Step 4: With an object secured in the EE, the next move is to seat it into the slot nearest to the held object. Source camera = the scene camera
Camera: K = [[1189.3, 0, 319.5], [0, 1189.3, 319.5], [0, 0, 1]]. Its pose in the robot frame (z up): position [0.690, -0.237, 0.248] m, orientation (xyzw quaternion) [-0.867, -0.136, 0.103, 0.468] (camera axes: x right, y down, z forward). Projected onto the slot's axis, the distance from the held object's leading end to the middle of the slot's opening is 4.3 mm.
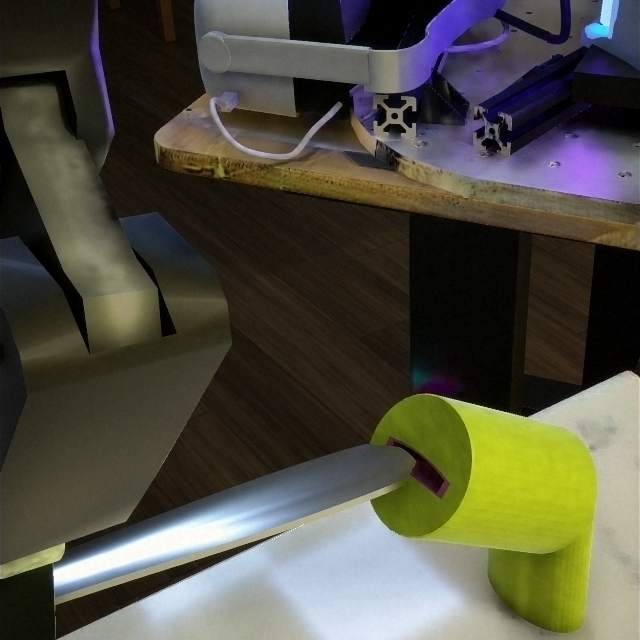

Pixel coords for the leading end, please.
(406, 455)

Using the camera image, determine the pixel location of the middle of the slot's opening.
(416, 464)

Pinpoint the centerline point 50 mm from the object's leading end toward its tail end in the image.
(221, 520)

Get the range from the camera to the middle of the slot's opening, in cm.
28.2 cm

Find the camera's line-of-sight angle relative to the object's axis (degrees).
56 degrees

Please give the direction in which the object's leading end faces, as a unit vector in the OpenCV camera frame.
[0.82, -0.21, 0.53]

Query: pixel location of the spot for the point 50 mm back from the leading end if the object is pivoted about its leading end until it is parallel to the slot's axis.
(242, 424)

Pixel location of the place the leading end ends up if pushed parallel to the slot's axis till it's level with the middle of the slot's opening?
(419, 458)

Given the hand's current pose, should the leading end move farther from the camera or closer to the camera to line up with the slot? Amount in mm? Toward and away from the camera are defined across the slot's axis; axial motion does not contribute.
farther, 0.5 mm

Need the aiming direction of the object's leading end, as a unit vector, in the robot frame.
[0.58, 0.80, -0.15]

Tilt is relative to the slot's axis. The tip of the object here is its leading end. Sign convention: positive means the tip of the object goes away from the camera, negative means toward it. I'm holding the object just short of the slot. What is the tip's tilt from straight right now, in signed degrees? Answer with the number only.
-9

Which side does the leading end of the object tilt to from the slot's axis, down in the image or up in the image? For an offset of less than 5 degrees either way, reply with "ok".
up

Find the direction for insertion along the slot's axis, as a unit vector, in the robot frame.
[0.50, 0.65, -0.57]

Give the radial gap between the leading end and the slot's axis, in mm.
1.7 mm
